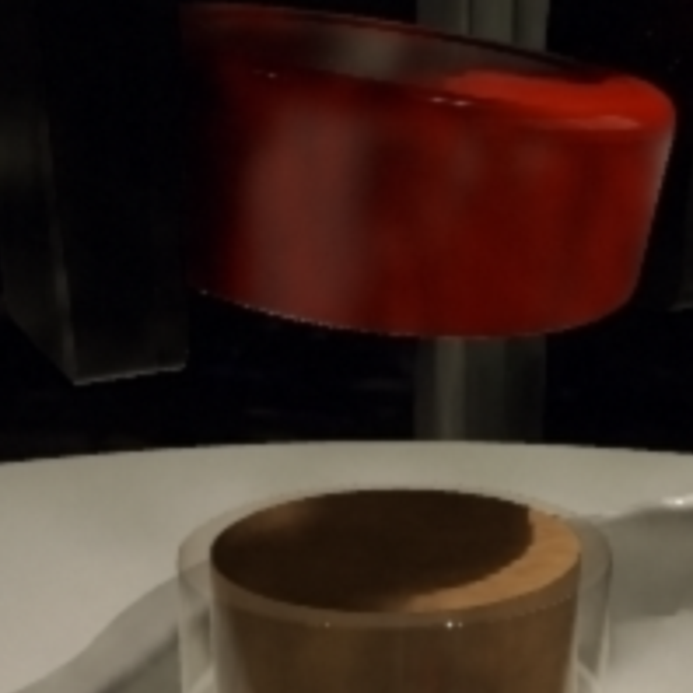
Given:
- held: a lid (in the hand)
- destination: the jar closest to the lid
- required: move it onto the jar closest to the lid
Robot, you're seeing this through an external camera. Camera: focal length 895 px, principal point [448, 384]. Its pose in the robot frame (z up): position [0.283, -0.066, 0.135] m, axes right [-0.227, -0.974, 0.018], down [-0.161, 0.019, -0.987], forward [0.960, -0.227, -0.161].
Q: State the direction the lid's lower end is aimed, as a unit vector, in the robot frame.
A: [0.31, 0.07, -0.95]
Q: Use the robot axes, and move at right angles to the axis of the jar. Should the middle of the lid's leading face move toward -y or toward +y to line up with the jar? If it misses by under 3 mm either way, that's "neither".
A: neither
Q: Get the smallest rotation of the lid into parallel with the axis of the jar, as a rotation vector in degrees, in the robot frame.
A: [-4, 18, 0]
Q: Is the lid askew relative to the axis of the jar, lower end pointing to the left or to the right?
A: Left
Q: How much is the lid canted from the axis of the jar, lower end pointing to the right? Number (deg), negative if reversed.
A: -7
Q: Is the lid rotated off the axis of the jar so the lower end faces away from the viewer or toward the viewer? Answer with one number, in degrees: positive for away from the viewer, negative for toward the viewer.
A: 17
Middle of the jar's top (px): [397, 536]
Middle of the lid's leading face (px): [383, 232]
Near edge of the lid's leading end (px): [366, 334]
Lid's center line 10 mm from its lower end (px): [397, 114]
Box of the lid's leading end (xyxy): [109, 163, 634, 340]
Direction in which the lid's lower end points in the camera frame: [-0.15, 0.89, 0.44]
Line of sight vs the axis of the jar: 71 deg
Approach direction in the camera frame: [-0.02, 0.99, 0.16]
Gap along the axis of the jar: 27 mm
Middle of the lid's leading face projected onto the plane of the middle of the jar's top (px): [381, 531]
